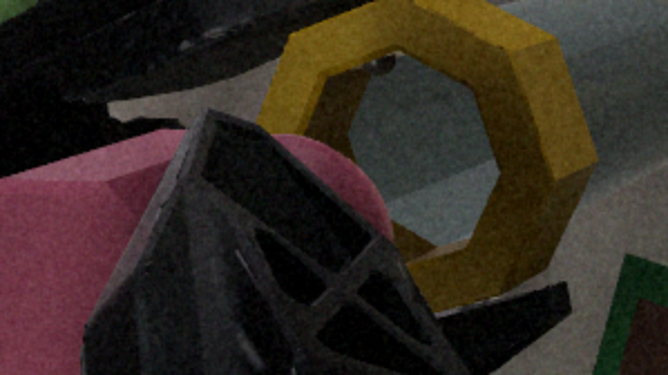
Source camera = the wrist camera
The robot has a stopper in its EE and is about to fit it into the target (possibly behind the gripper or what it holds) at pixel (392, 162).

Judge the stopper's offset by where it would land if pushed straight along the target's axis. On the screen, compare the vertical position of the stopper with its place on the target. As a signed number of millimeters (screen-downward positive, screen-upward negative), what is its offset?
+4.0 mm
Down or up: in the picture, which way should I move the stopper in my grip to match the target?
up
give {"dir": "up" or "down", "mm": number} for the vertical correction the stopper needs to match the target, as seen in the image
{"dir": "up", "mm": 4.0}
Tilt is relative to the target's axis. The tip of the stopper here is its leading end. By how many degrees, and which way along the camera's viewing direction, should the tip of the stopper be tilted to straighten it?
5° away from the camera
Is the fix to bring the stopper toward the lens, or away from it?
Away from the lens, 2.2 mm.
